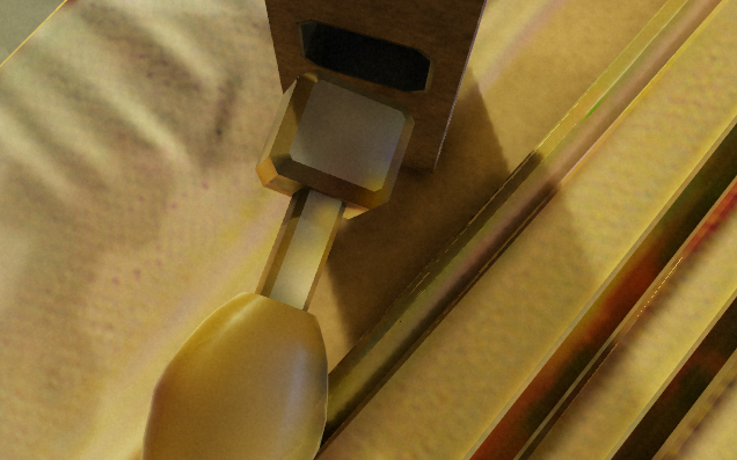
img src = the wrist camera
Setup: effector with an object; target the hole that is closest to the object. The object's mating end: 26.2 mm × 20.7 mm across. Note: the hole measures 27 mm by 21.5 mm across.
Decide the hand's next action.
Turn the object 18° counterclockwise, as seen from its back end. Move the object 4.8 mm to the near side. Then guide it straight in.

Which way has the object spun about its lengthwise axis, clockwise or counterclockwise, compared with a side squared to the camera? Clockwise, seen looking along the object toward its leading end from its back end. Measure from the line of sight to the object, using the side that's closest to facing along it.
Clockwise
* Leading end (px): [351, 95]
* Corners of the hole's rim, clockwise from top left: [299, 17], [432, 54], [423, 95], [305, 62]
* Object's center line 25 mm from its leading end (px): [315, 205]
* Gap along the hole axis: 6.9 mm
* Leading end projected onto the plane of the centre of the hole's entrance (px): [361, 67]
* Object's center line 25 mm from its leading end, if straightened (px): [313, 205]
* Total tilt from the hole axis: 1°
